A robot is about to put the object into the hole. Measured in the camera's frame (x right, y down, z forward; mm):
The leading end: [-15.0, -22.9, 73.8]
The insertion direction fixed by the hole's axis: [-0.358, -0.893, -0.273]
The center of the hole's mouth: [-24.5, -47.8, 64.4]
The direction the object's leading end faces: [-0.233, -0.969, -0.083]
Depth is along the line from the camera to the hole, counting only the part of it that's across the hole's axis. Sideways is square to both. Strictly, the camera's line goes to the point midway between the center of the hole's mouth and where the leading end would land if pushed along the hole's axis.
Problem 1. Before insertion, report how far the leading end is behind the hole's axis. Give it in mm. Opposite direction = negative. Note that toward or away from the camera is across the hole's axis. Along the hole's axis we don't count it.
1.8
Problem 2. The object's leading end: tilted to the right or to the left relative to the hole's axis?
Right
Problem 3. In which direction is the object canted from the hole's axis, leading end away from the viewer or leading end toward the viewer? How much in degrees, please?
Away, 10 degrees
